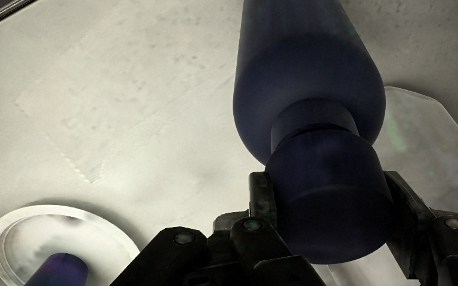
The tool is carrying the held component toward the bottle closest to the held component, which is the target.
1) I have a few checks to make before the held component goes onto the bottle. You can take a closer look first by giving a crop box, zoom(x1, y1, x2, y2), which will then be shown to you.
zoom(180, 90, 370, 280)
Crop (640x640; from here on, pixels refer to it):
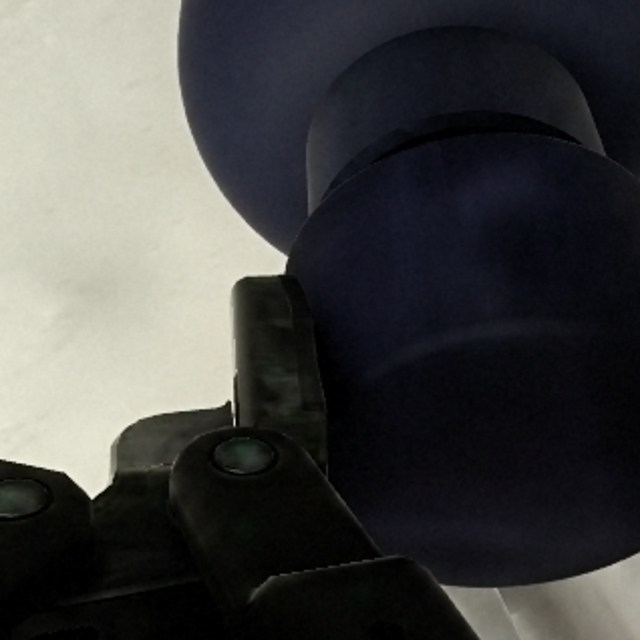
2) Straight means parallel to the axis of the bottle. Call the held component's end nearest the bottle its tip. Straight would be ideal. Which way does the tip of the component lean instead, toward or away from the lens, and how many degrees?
Toward the lens, 10°
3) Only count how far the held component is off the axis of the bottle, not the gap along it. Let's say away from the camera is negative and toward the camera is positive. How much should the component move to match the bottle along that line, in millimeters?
-2.3 mm
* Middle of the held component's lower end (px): (473, 272)
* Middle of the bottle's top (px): (466, 246)
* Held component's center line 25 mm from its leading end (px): (510, 452)
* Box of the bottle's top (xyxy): [309, 110, 626, 368]
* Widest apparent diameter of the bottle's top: 319 px
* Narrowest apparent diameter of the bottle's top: 255 px
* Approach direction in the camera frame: [0.06, -0.53, 0.85]
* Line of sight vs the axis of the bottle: 35 degrees
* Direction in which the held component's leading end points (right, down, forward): [0.00, -0.67, 0.74]
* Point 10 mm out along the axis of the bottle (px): (476, 297)
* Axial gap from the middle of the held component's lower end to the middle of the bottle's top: 8.4 mm
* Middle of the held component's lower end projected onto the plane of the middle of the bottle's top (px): (465, 230)
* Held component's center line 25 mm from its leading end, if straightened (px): (503, 421)
